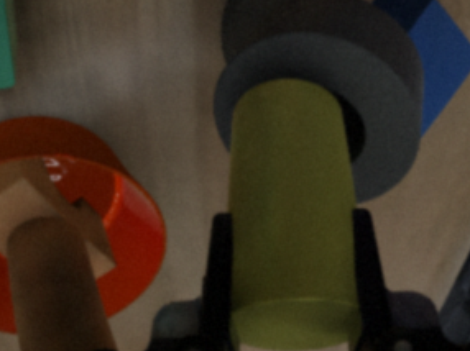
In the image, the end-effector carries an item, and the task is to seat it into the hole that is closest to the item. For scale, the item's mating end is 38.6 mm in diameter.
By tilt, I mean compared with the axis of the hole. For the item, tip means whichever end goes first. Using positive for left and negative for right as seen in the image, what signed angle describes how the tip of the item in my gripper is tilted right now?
19°
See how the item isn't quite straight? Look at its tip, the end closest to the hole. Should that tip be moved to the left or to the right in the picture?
Right
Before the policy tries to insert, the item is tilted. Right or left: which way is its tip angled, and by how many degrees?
Left, 19 degrees
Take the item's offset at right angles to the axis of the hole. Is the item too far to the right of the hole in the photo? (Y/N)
N
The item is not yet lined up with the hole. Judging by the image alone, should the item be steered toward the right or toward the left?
Toward the right
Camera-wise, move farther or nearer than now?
Farther
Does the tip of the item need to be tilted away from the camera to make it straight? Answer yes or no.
yes
